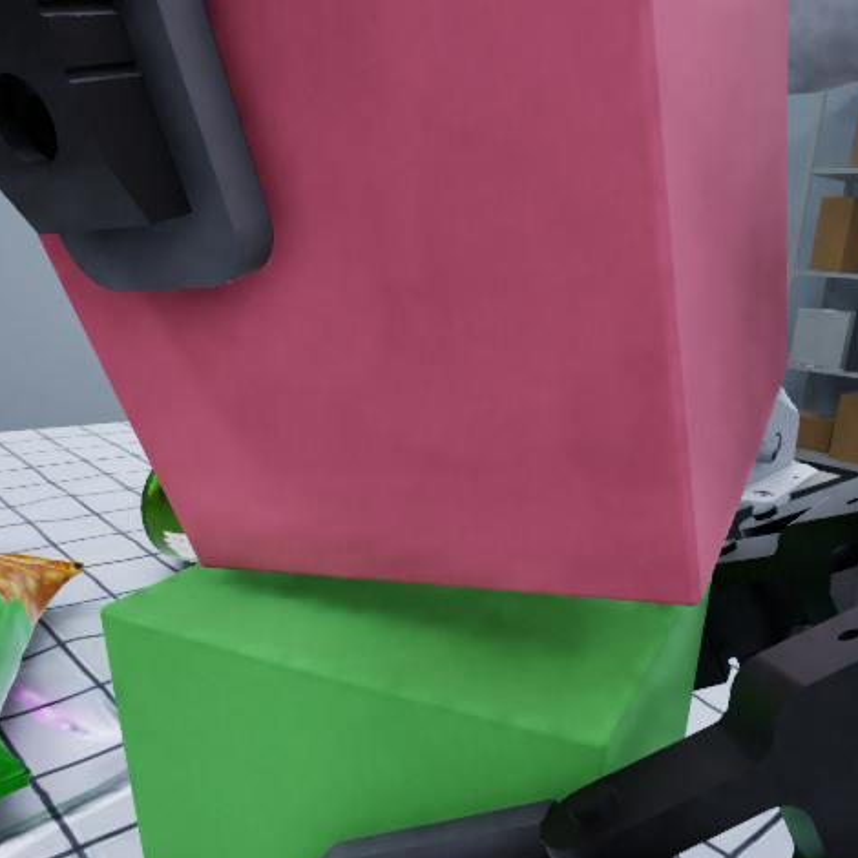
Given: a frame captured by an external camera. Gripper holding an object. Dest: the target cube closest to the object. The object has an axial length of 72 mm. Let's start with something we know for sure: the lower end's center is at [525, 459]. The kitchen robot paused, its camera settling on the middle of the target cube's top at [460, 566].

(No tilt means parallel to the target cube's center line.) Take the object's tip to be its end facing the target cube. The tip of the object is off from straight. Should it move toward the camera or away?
toward

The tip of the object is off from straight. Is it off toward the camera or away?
away

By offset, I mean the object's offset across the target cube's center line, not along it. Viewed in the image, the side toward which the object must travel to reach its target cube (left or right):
Left

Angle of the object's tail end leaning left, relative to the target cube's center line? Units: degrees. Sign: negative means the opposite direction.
15

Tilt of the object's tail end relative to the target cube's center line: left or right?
Left

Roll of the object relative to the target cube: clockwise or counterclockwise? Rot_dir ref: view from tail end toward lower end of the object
Clockwise

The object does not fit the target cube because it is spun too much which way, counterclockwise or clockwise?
clockwise

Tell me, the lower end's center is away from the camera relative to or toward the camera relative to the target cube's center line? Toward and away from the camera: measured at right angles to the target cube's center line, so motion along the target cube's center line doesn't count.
Away

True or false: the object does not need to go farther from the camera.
True
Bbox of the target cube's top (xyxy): [91, 480, 719, 744]
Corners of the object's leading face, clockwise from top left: [199, 570], [438, 382], [793, 368], [700, 614]
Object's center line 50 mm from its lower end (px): [444, 81]
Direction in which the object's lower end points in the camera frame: [0.18, 0.82, 0.54]
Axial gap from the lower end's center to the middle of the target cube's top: 16 mm
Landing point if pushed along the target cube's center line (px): [519, 558]
